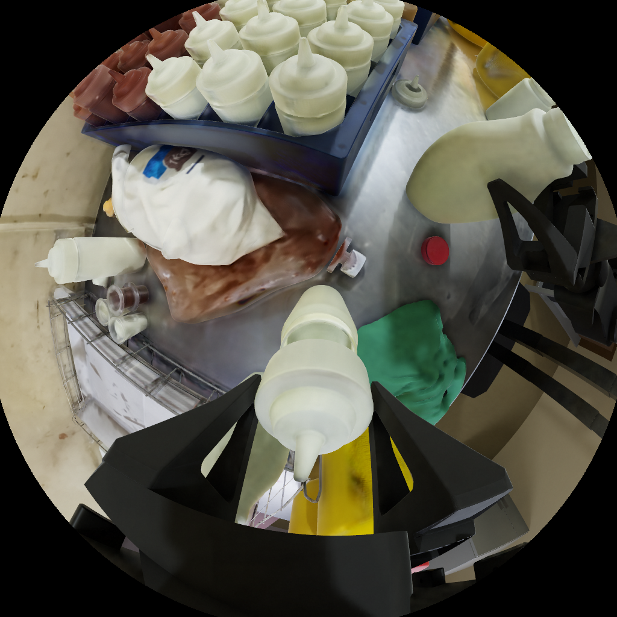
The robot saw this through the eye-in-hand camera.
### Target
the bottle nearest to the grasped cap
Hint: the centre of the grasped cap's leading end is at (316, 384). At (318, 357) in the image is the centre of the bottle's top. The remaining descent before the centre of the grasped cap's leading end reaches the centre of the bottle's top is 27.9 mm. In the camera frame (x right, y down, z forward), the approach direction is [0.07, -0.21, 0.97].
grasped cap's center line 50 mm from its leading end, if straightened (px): (309, 459)
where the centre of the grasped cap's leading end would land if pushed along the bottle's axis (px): (317, 361)
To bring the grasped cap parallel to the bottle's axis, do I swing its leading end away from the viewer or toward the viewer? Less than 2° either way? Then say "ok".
away
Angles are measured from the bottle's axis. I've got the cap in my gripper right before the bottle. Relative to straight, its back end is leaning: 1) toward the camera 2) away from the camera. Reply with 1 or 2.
2
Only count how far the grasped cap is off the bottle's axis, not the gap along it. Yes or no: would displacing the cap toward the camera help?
Yes
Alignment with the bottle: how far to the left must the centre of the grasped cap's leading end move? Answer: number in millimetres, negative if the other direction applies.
0.0
